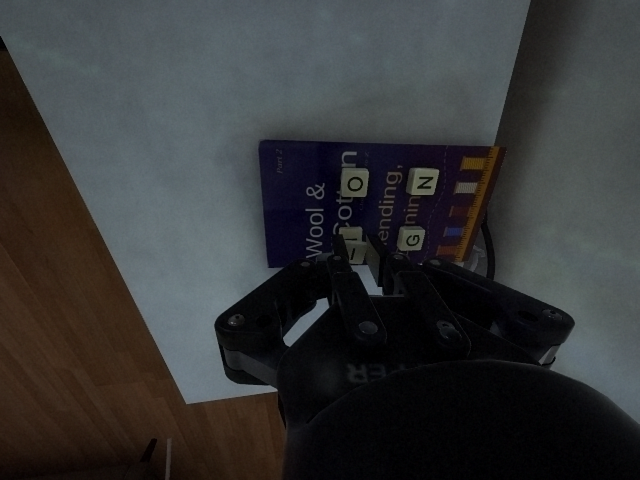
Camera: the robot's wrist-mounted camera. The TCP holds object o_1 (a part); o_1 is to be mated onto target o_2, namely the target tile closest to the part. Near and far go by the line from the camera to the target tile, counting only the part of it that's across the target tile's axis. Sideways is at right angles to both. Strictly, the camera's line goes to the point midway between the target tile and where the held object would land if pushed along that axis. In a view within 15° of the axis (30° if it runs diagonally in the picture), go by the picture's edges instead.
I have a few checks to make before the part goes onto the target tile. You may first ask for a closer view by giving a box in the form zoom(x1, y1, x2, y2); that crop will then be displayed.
zoom(310, 190, 410, 290)
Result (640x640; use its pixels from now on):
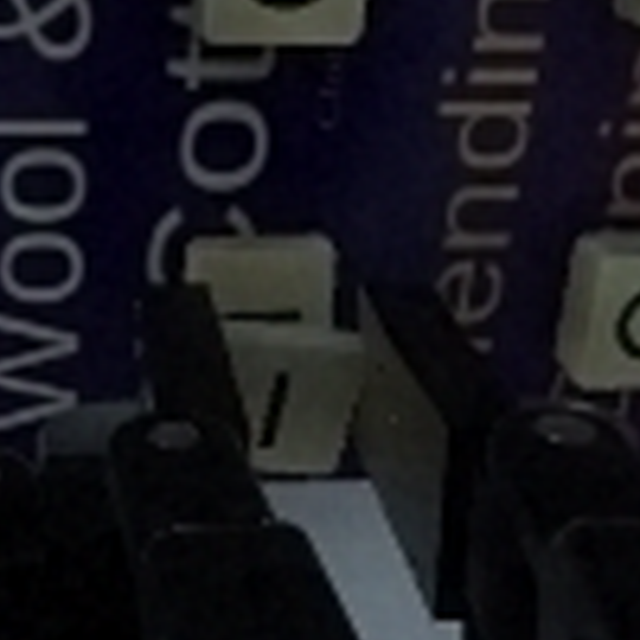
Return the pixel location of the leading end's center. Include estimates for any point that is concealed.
x=268, y=389
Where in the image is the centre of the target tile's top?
x=261, y=316
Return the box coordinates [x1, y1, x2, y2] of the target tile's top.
[185, 244, 340, 385]
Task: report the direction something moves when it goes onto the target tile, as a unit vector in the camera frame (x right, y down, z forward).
[-0.11, -0.42, 0.90]
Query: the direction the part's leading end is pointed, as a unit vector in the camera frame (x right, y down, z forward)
[-0.02, -0.55, 0.83]
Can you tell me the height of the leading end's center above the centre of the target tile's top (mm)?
16.5
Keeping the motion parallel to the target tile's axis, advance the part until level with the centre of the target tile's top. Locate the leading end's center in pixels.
x=239, y=331
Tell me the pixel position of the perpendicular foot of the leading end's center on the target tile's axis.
x=293, y=373
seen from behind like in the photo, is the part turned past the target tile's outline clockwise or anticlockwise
clockwise
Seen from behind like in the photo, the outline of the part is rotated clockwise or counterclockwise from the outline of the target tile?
clockwise
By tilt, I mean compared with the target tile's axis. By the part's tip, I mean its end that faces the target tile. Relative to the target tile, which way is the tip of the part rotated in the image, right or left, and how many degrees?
Right, 9 degrees
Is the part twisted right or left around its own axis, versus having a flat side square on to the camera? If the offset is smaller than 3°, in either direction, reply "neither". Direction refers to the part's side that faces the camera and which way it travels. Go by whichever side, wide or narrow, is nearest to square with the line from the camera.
right
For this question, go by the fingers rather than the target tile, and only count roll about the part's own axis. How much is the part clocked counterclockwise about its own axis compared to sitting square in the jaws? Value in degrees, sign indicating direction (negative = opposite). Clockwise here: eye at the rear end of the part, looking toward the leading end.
-7
